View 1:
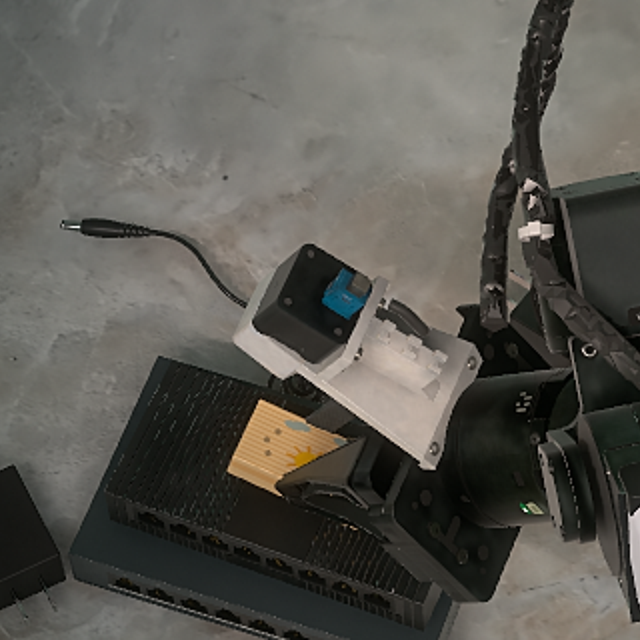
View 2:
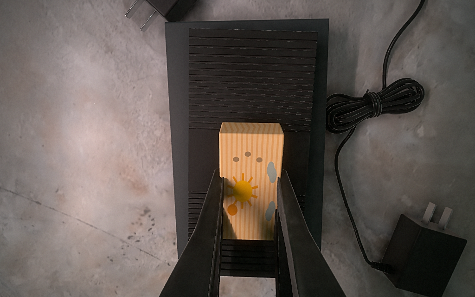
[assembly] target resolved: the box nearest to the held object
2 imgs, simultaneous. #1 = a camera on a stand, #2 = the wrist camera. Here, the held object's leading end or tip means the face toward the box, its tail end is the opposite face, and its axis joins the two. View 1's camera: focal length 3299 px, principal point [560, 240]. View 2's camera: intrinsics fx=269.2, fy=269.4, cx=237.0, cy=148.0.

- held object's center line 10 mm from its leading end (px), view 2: [249, 184]
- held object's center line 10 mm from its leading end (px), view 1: [309, 463]

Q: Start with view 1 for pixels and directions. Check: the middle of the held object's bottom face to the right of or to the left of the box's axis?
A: right

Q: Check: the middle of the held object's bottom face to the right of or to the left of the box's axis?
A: right
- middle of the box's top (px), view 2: [248, 162]
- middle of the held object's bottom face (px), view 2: [249, 174]
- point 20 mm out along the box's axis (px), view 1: [292, 456]
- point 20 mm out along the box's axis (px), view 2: [249, 171]
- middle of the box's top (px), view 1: [294, 479]

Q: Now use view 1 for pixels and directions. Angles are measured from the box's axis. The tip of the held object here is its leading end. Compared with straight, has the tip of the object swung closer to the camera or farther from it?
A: farther
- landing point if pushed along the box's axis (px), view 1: [306, 481]
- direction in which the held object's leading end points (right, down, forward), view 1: [-0.24, 0.44, 0.87]
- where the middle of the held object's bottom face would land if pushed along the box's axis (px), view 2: [248, 171]
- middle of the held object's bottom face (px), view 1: [305, 472]

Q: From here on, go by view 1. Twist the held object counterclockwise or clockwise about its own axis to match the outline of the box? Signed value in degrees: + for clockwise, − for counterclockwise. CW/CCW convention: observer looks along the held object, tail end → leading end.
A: +1

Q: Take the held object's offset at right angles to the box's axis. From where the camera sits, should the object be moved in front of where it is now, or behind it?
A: behind

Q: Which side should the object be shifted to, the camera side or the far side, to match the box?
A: The far side, 2 mm.
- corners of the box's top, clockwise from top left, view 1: [171, 358], [484, 466], [423, 605], [103, 491]
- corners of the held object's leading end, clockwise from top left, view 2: [222, 121], [280, 122], [272, 220], [223, 219]

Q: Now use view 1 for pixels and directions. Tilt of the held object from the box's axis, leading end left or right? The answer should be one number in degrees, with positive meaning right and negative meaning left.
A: -12

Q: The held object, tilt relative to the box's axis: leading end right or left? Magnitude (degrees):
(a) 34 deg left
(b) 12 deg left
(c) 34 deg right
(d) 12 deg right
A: b
